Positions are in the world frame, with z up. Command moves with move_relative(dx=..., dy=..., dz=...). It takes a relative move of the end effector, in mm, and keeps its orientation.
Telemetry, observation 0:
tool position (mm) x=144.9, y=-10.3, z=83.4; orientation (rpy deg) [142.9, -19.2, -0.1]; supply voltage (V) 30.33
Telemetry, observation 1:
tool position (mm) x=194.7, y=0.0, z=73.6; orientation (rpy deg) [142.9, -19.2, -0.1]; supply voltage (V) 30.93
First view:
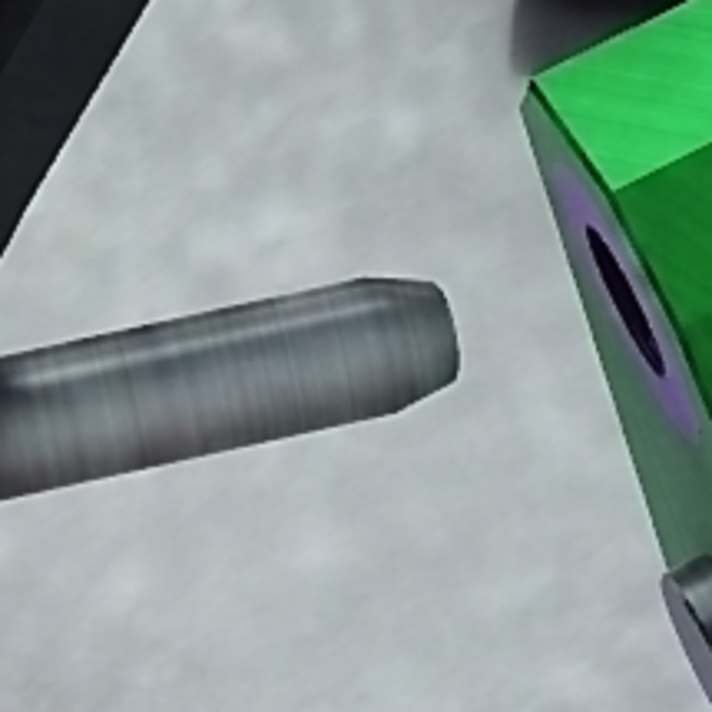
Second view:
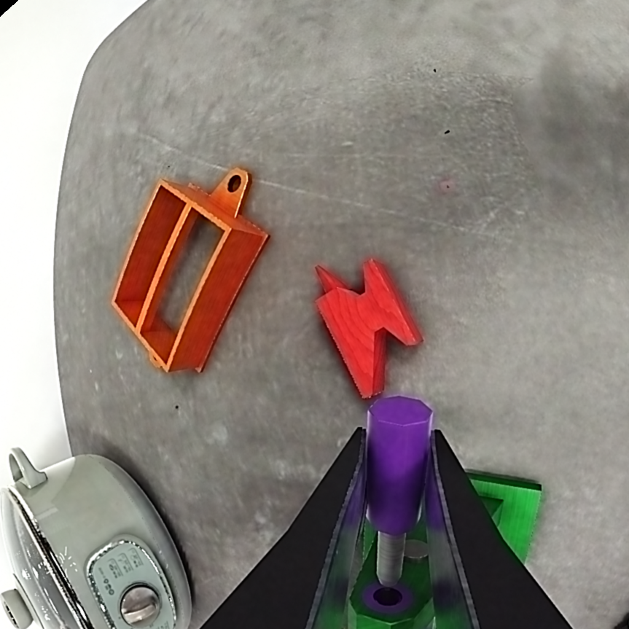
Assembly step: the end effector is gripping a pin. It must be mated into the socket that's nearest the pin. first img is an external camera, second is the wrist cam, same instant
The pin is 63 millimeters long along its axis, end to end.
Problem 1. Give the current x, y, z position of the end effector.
x=194.7, y=0.0, z=73.6
